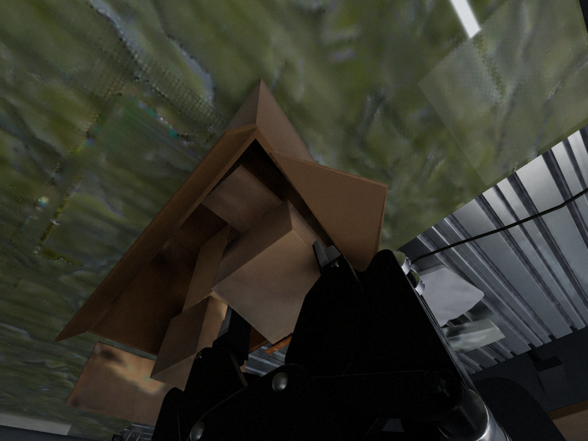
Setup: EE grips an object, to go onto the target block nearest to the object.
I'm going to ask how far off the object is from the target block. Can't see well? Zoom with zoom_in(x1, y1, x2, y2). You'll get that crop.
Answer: zoom_in(190, 160, 440, 410)
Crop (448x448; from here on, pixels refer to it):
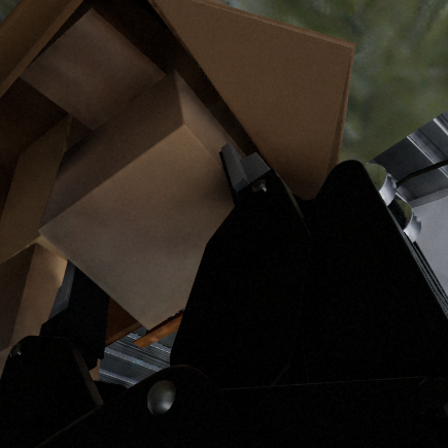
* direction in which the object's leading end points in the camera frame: [-0.08, -0.38, 0.92]

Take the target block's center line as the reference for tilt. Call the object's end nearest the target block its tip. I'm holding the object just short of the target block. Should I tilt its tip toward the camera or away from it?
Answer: Toward the camera.

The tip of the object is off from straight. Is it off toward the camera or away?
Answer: away
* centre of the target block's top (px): [93, 75]
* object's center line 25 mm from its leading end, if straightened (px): [162, 201]
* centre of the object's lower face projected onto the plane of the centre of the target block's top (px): [156, 78]

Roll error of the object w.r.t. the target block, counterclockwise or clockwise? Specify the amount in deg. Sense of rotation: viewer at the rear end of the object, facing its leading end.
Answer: 5 degrees clockwise

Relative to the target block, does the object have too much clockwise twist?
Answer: Yes.
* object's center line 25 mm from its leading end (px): [162, 189]

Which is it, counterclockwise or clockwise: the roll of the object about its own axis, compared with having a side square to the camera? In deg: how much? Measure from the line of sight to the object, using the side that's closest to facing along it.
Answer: 36 degrees counterclockwise
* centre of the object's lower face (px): [160, 159]
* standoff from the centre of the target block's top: 64.2 mm

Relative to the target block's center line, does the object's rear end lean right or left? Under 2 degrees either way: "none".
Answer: none

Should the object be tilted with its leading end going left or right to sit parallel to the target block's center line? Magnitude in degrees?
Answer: 1 degree left
